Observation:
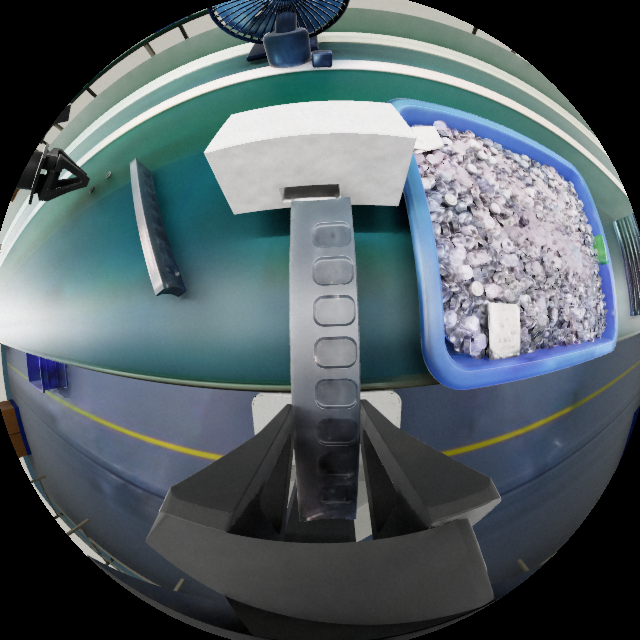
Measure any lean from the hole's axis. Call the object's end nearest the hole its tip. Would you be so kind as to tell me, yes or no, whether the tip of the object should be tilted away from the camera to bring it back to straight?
Yes

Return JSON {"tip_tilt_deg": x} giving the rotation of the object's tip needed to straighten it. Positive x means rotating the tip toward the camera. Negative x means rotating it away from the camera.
{"tip_tilt_deg": -13}

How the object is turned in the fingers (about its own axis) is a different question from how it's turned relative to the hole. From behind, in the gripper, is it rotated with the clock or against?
against

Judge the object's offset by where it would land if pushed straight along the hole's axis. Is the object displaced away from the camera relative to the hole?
Yes

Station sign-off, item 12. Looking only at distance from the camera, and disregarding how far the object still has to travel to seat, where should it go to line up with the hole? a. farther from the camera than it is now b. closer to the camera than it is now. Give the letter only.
b

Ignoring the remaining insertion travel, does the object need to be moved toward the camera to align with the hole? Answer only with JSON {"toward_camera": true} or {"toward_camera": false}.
{"toward_camera": true}

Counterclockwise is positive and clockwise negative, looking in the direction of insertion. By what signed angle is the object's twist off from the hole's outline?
+4°

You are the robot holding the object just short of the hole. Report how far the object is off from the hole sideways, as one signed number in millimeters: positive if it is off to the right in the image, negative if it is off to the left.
+6 mm
